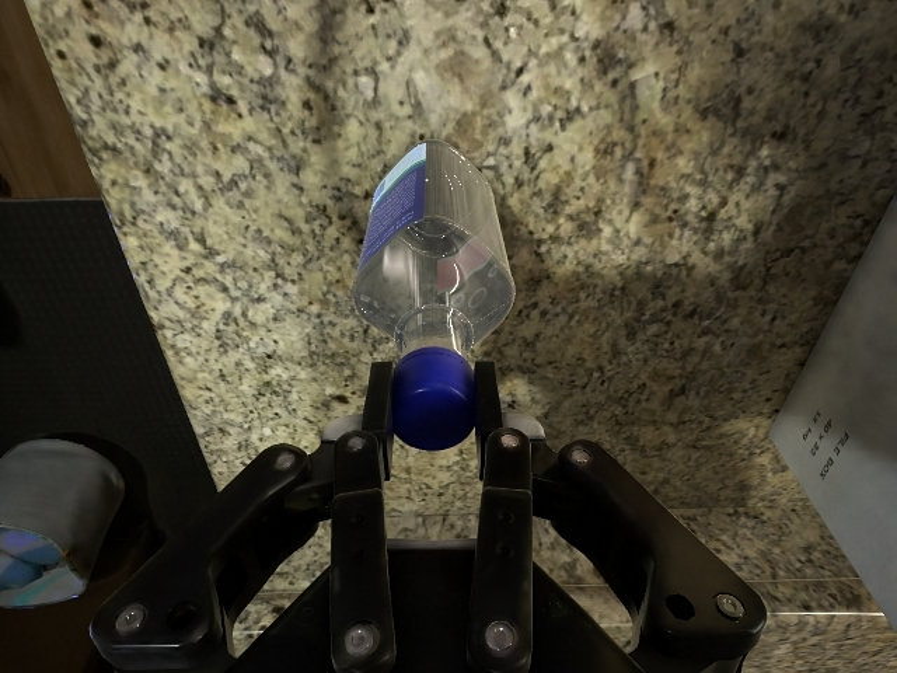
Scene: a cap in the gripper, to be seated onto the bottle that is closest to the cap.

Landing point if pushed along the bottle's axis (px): (432, 366)
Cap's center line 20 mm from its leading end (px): (432, 417)
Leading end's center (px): (432, 381)
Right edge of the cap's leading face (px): (474, 381)
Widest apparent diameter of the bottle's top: 67 px
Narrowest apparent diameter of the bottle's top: 51 px
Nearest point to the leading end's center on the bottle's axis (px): (434, 385)
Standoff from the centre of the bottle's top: 8.9 mm
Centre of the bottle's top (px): (434, 370)
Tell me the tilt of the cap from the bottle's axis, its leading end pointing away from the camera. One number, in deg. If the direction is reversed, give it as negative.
5
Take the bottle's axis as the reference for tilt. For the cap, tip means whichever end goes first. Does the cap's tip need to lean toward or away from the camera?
It needs to lean toward the camera.
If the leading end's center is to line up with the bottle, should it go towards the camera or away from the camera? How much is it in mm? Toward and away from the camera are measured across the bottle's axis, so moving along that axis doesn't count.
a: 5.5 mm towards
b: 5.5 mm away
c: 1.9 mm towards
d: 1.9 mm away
d
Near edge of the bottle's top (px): (434, 343)
